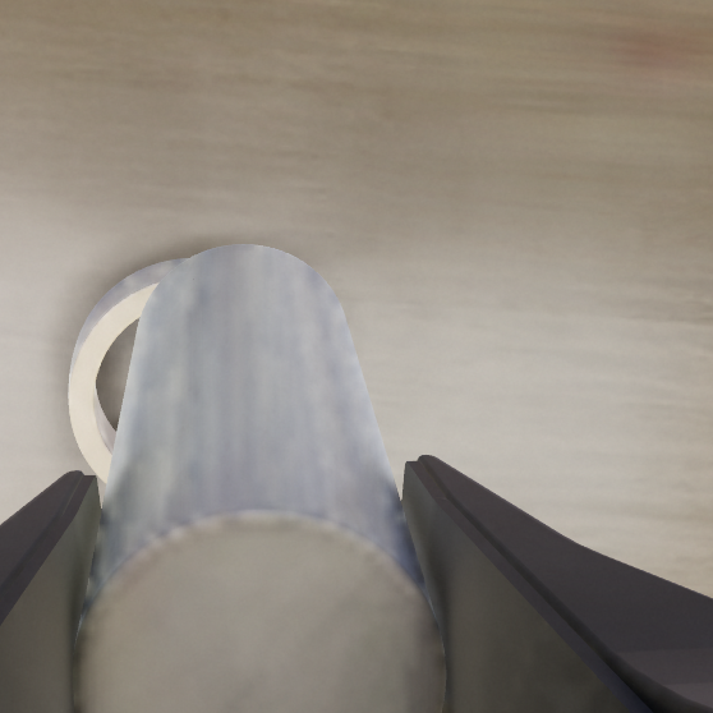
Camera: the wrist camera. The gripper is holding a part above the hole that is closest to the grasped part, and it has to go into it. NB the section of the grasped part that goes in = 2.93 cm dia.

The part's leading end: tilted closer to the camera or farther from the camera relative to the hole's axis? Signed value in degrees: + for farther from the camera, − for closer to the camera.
-1

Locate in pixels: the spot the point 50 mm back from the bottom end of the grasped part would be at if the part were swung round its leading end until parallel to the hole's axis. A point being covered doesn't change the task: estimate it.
[285, 474]

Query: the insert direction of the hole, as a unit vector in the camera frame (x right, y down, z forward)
[-0.12, -0.16, 0.98]

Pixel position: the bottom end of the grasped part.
[242, 346]

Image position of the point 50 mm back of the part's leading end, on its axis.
[251, 491]

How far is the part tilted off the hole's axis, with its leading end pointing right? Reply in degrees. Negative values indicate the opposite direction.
4

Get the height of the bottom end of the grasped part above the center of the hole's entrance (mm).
36 mm

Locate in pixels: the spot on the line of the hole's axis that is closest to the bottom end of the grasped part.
[209, 475]

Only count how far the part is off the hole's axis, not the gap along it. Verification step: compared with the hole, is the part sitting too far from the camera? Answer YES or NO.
NO

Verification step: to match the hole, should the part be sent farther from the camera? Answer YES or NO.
YES

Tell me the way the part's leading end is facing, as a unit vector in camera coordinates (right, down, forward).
[-0.05, -0.19, 0.98]

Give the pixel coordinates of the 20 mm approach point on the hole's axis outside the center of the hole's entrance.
[202, 438]

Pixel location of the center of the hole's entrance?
[194, 397]

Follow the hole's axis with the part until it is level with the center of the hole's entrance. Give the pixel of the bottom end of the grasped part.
[223, 286]

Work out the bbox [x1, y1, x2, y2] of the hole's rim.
[93, 299, 294, 493]
